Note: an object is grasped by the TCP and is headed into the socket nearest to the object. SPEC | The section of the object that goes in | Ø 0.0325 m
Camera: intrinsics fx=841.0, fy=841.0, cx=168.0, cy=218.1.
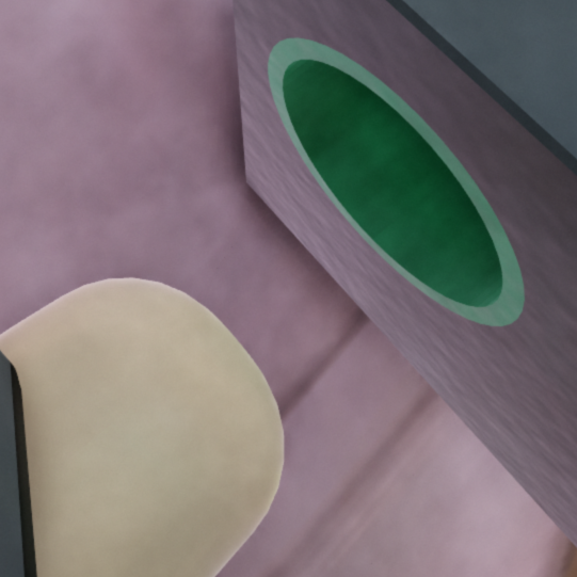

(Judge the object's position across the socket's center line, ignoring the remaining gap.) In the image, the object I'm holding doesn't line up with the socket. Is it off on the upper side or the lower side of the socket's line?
lower

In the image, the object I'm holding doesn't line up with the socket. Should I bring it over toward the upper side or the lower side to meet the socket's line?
upper

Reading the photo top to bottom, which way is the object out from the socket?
Toward the bottom

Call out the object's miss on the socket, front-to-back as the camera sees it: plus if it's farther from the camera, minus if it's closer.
+2 mm
